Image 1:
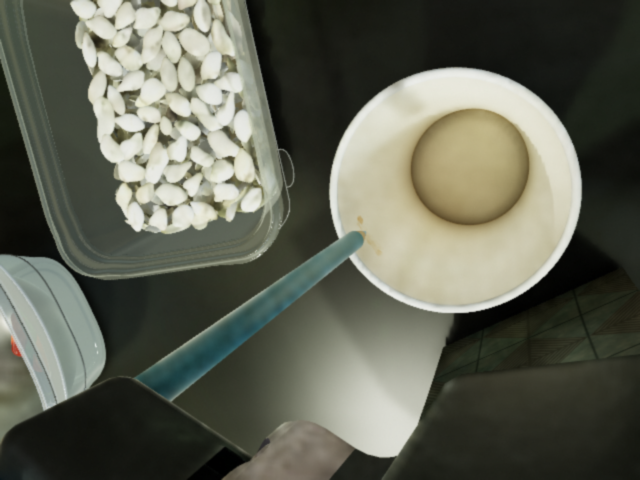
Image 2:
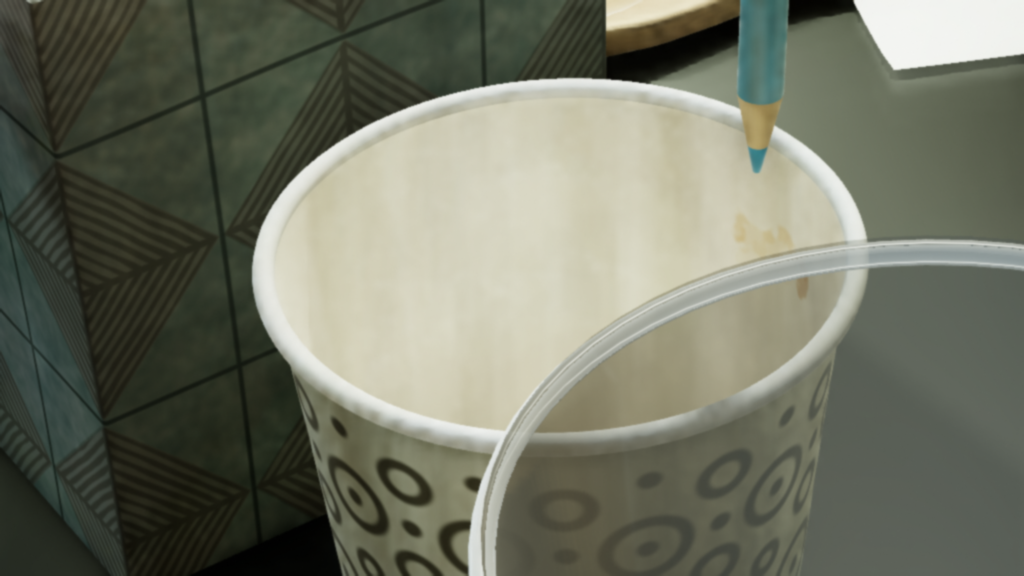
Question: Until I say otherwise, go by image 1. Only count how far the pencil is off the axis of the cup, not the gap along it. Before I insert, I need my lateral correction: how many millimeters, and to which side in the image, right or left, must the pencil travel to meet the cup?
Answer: 30 mm, right
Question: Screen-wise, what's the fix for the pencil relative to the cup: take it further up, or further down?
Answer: Take it further up on the screen.
